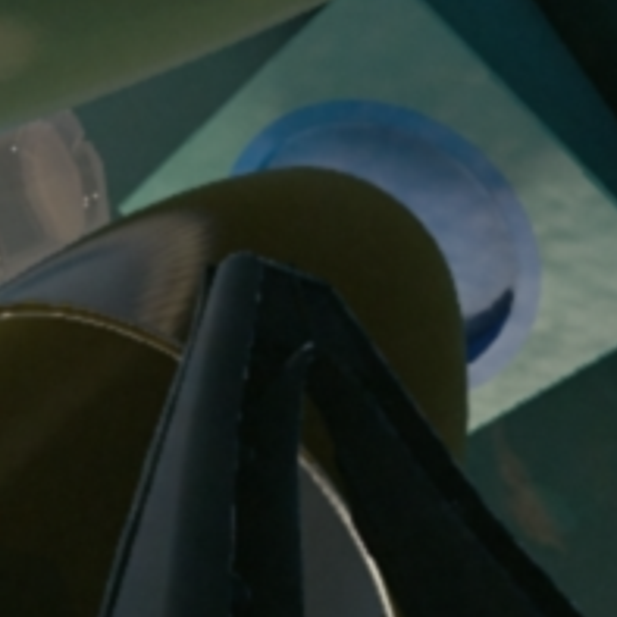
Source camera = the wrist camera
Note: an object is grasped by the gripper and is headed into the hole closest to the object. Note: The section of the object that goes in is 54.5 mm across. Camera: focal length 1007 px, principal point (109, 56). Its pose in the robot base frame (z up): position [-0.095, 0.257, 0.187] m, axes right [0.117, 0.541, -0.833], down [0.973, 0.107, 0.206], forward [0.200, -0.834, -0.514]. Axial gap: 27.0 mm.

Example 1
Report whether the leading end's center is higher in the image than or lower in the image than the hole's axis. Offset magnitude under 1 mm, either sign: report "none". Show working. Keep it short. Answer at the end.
Leading end at (326, 285), hole at (367, 255)
Gap along the axis ≈ 27.0 mm
Pushed straight in, it lands at (369, 230)
Its miss has a component of 24.2 px toward the top of the picture
Scale that way ≈ 4.38 px/mm
Offset = 24.2 / 4.38 = 5.5 mm
=> Higher
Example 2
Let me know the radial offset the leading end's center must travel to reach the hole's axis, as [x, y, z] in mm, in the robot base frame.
[5.5, -0.7, 0.3]
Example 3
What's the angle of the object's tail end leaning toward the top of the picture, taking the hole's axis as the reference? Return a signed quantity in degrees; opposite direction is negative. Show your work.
Leading end at (326, 285)
50 mm back along its center line: (213, 438)
If it were straight, that would be at (212, 430)
The difference has a component of 7.4 px toward the bottom of the picture
At about 5.95 px/mm, that's 7.4 / 5.95 = 1.2 mm
Its tail end leans asin(1.2 / 50) = 1° that way, so its leading end points toward the top of the picture
=> -1
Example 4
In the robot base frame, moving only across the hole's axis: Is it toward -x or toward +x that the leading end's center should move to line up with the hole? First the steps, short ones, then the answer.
Move to the right ≈ 0.0 mm, along [0.14, 0.89, -0.44]
Move toward the bottom of the picture ≈ 5.5 mm, along [0.99, -0.12, 0.06]
x: 0.0 × 0.14 + 5.5 × 0.99 = 5.4 mm
=> +x
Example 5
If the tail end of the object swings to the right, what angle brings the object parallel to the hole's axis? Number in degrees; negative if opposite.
0
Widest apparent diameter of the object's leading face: 271 px
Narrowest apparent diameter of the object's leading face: 216 px
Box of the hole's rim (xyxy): [238, 121, 515, 383]
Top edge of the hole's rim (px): (377, 123)
